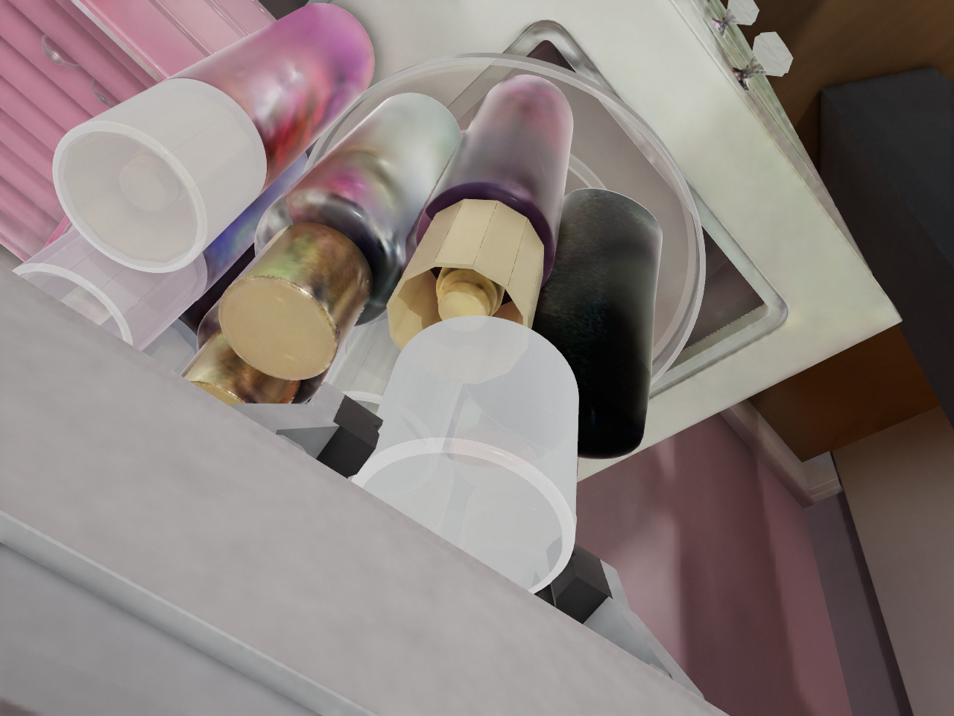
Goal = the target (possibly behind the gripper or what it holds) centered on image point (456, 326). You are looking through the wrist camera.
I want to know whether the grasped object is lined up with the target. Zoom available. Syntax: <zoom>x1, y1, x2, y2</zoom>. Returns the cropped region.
<zoom>240, 130, 680, 570</zoom>
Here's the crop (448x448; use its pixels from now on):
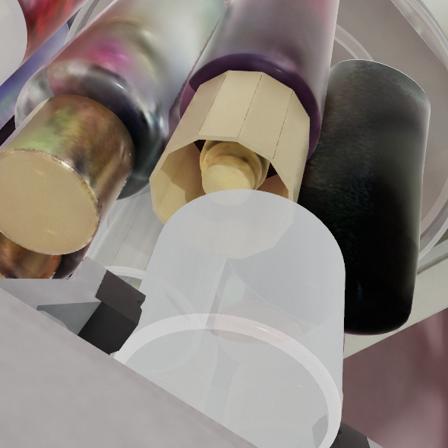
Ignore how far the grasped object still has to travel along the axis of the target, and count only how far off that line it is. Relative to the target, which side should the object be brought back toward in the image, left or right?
Left
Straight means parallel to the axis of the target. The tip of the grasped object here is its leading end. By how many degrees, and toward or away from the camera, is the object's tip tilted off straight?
2.8 degrees, away from the camera.
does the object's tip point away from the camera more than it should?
yes
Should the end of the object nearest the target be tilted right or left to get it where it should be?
right
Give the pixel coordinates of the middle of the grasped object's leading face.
(248, 271)
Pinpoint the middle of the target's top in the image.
(220, 200)
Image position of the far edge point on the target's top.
(204, 255)
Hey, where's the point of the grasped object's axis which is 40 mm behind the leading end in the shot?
(223, 387)
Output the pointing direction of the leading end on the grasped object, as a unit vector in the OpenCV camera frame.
[0.14, -0.56, 0.82]
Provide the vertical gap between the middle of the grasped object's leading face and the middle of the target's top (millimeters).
29.1 mm
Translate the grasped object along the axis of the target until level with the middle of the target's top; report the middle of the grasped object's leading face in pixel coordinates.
(266, 207)
